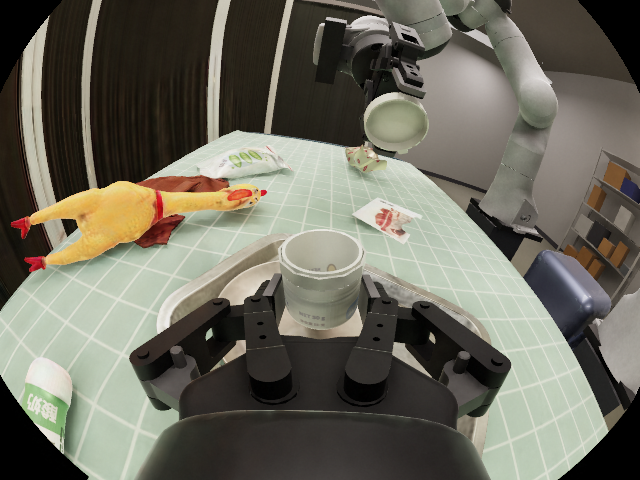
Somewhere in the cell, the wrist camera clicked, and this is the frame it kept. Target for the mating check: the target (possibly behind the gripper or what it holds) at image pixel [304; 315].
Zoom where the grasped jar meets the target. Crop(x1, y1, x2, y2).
crop(160, 140, 500, 480)
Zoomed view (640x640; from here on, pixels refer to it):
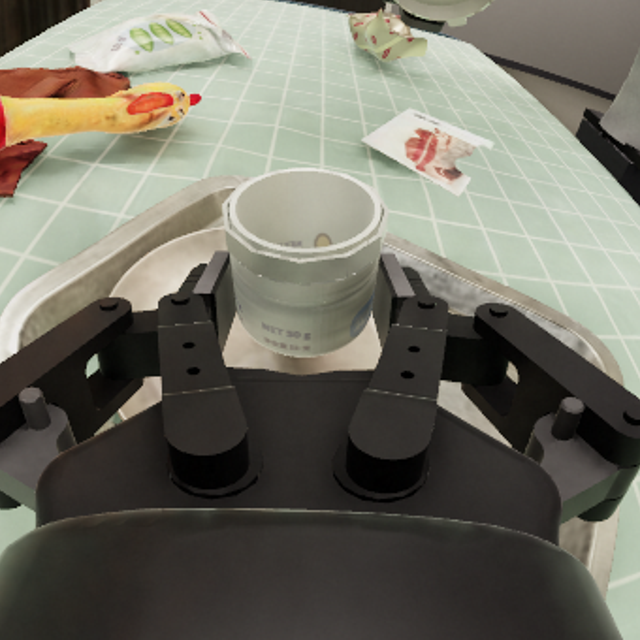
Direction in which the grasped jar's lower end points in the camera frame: [0.00, 0.86, 0.52]
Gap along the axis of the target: 2.2 cm
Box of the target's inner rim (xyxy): [102, 227, 430, 490]

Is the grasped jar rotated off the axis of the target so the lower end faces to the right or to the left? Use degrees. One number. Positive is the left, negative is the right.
-10

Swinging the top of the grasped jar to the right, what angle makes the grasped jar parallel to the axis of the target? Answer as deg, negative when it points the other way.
+10
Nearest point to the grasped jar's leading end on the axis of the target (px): (279, 293)

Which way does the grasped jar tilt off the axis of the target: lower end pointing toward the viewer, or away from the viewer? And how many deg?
0°
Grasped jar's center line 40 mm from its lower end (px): (305, 220)
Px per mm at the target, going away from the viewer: 1.9
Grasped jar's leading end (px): (304, 310)
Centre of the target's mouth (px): (271, 331)
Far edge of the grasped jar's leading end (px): (312, 270)
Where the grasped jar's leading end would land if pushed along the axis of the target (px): (294, 347)

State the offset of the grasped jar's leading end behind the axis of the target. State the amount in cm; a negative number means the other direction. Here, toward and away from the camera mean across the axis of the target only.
-0.6
